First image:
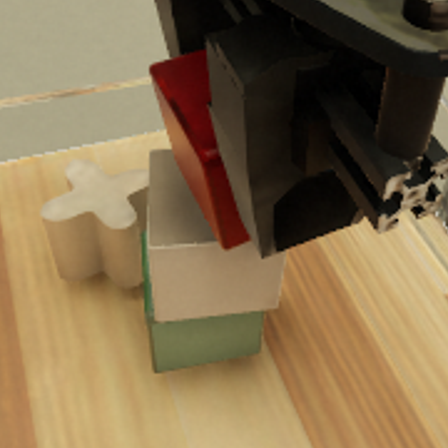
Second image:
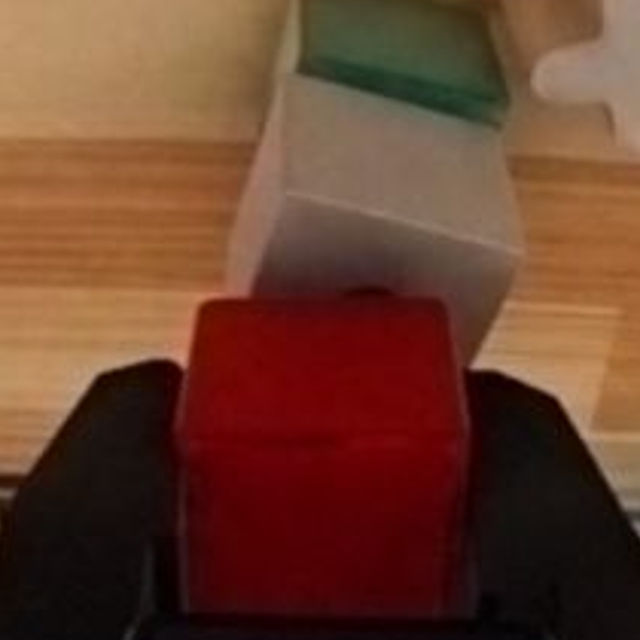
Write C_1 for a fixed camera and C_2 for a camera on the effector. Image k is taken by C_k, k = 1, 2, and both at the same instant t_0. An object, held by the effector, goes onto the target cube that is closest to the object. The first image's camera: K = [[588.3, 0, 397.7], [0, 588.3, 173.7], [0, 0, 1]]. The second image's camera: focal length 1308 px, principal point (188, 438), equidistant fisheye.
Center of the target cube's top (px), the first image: (217, 190)
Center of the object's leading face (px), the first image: (263, 181)
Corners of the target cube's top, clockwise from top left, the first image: (147, 147), (273, 144), (291, 237), (146, 248)
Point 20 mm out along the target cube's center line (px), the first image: (217, 123)
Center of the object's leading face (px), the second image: (322, 401)
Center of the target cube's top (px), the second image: (369, 318)
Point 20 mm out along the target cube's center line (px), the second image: (377, 434)
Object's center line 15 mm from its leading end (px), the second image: (322, 475)
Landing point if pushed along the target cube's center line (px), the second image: (321, 371)
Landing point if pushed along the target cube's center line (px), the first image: (262, 197)
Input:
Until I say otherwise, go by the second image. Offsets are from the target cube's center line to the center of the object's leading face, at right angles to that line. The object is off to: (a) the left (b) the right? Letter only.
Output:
a
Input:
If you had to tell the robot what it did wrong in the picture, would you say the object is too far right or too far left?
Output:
I'd say it's too far left.
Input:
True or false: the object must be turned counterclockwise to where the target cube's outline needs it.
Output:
False
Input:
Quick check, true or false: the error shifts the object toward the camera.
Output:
False
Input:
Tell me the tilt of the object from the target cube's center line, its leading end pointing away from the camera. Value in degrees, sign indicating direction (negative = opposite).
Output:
9
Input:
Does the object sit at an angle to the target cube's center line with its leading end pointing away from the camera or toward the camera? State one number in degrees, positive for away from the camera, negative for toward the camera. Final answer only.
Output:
9
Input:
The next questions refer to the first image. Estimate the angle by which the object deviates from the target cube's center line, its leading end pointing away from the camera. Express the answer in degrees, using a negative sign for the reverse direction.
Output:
4
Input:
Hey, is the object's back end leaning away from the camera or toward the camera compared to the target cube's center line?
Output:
Toward
